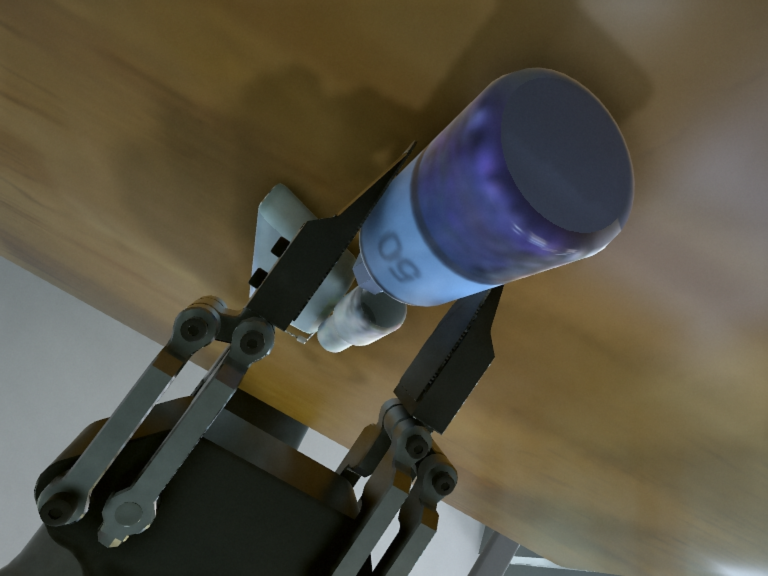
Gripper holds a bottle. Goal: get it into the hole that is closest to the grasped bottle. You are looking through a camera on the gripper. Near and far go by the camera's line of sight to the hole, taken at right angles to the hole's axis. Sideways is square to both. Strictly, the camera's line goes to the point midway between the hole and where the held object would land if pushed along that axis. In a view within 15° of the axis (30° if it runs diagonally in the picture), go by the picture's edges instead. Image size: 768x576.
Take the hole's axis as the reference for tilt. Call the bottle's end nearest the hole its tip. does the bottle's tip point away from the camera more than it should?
yes
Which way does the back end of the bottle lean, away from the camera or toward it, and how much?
Toward the camera, 10 degrees.
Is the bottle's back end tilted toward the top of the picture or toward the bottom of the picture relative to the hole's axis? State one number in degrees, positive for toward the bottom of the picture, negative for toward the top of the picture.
4
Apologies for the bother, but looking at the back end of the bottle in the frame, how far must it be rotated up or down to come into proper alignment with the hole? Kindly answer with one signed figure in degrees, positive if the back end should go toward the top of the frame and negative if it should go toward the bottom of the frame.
+4°
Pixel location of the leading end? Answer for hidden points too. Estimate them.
[374, 271]
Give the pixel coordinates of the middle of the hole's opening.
[383, 303]
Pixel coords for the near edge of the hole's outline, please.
[366, 316]
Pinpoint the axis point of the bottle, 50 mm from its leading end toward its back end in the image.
[442, 230]
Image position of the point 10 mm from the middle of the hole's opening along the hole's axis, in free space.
[396, 294]
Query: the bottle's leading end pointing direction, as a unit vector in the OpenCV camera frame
[-0.39, 0.19, 0.90]
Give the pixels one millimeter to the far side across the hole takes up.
2.2
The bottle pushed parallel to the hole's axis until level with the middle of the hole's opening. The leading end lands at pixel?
[368, 276]
